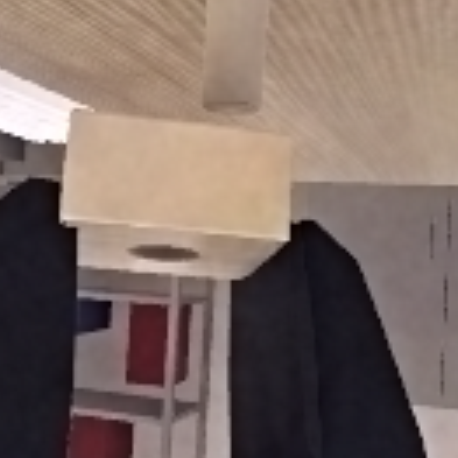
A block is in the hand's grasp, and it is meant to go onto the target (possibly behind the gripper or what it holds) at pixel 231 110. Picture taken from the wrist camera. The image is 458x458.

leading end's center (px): (169, 154)
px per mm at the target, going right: 6.7
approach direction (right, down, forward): [0.06, -1.00, 0.04]
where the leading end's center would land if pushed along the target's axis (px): (172, 103)
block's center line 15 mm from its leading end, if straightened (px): (163, 256)
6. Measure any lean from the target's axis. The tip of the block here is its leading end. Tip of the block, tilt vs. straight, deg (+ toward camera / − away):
-12°
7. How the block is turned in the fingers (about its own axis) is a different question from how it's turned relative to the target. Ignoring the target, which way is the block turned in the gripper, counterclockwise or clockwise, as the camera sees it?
It's turned counterclockwise in the gripper.
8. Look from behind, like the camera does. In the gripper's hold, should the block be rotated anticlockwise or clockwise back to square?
It should be rotated clockwise by 10 degrees.
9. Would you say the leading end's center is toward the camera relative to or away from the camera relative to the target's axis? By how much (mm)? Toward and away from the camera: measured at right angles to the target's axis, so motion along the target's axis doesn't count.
Hard to tell from this view: somewhere between 12.0 mm toward and 1.0 mm away. A closer look or another angle would help.
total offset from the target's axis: 9.1 mm
